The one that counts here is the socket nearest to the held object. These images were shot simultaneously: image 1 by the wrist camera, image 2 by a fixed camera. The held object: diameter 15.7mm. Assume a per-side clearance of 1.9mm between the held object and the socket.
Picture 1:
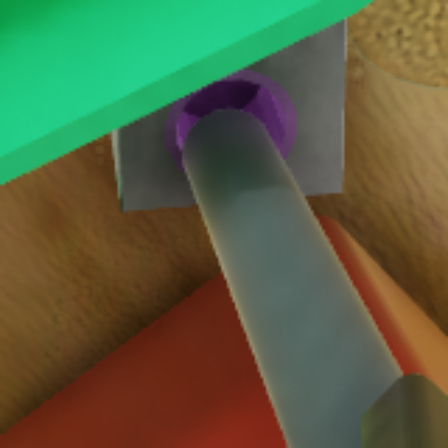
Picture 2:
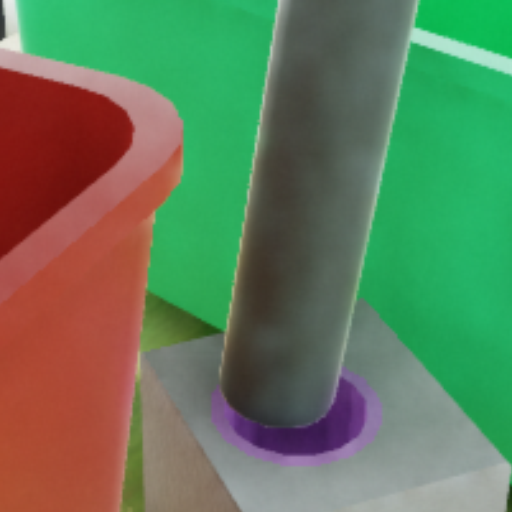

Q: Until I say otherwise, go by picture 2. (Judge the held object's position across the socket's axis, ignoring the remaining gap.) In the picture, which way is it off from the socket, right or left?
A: left

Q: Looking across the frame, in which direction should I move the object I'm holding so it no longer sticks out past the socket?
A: To the right.

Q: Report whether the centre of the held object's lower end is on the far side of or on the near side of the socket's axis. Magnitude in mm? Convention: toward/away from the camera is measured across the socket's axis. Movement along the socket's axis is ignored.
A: far side, 0.2 mm

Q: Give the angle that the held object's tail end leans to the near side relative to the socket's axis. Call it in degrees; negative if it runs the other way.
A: -1
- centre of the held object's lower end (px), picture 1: (224, 147)
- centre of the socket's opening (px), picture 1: (231, 129)
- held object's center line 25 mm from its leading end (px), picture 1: (253, 209)
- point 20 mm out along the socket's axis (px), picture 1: (250, 189)
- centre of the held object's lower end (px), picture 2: (274, 397)
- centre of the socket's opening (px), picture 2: (295, 408)
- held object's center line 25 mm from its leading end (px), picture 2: (302, 245)
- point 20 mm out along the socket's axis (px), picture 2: (300, 288)
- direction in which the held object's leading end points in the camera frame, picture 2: [-0.08, 0.85, 0.52]
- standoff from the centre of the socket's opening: 1.6 mm
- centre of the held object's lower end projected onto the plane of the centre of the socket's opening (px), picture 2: (274, 406)
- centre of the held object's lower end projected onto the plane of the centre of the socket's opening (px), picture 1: (223, 142)

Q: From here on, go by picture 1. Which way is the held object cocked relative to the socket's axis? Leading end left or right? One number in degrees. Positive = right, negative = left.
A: -4

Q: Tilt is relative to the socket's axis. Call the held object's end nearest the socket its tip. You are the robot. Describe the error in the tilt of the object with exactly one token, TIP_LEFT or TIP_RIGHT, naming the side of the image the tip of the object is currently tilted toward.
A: TIP_LEFT
